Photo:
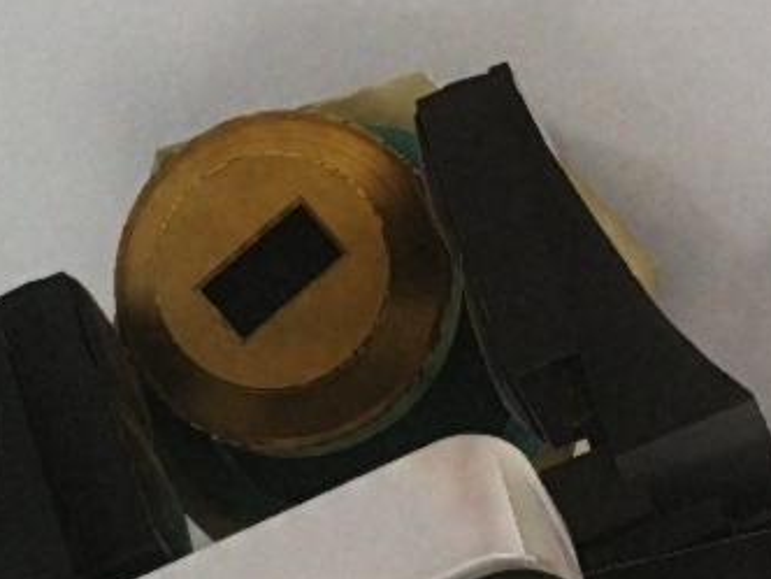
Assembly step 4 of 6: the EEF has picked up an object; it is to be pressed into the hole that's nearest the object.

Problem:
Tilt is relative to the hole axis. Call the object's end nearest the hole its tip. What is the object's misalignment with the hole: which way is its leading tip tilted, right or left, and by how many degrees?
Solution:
Right, 2 degrees

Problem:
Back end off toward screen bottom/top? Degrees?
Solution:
Toward screen top, 4°

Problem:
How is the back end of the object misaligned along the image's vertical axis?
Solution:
Tilted up

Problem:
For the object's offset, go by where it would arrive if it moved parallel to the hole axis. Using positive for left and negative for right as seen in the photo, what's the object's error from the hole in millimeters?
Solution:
+7.2 mm

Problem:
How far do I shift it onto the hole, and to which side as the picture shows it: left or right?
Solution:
7.2 mm to the right

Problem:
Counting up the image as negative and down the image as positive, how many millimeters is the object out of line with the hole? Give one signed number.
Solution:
-6.6 mm

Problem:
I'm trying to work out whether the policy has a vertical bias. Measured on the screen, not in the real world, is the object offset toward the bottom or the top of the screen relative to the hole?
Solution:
Top
